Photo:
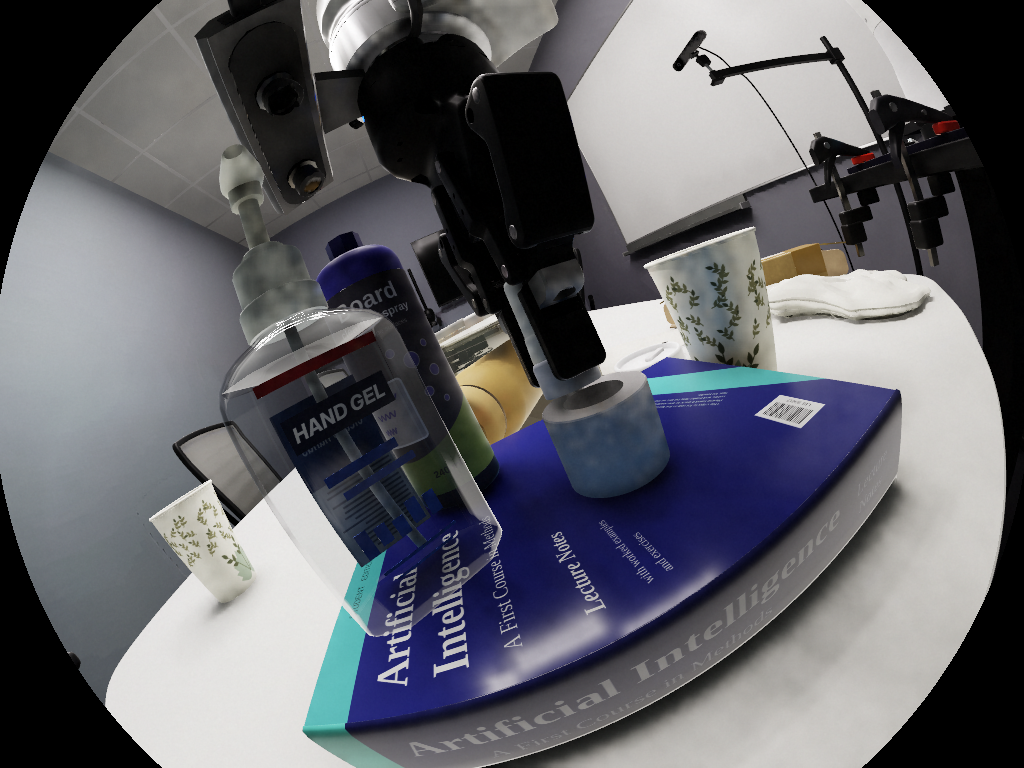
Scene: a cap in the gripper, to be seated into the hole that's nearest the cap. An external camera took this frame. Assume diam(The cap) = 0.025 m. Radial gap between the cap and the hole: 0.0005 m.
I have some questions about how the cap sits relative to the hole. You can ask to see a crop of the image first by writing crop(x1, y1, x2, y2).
crop(510, 300, 650, 440)
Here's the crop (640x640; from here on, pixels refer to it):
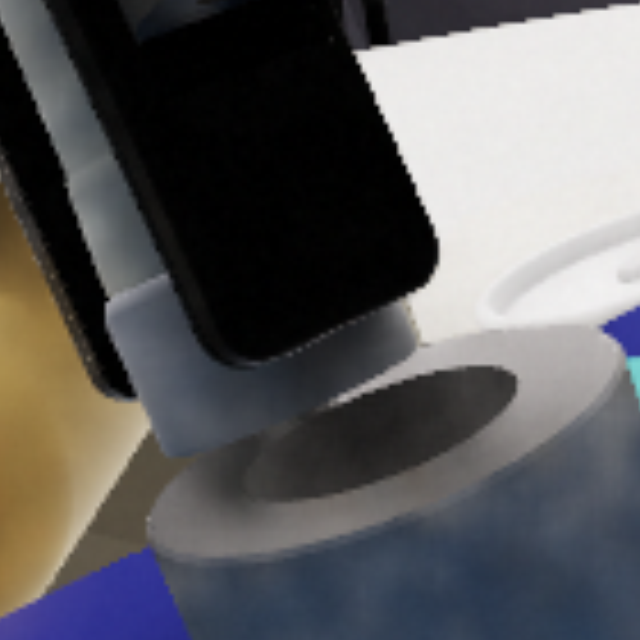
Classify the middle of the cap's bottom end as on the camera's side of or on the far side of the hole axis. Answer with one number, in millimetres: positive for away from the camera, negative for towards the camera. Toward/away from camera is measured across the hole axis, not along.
3.6
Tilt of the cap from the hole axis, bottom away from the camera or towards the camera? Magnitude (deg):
Towards, 10 deg
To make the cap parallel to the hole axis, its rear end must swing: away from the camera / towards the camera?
Towards
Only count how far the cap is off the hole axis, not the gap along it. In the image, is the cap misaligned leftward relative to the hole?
Yes
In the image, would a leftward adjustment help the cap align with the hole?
No
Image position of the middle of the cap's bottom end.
[293, 402]
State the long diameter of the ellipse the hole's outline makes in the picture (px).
293 px
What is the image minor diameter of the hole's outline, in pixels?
87 px
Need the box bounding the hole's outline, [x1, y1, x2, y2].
[243, 365, 518, 501]
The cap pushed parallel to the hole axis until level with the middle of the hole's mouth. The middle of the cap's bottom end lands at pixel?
[310, 445]
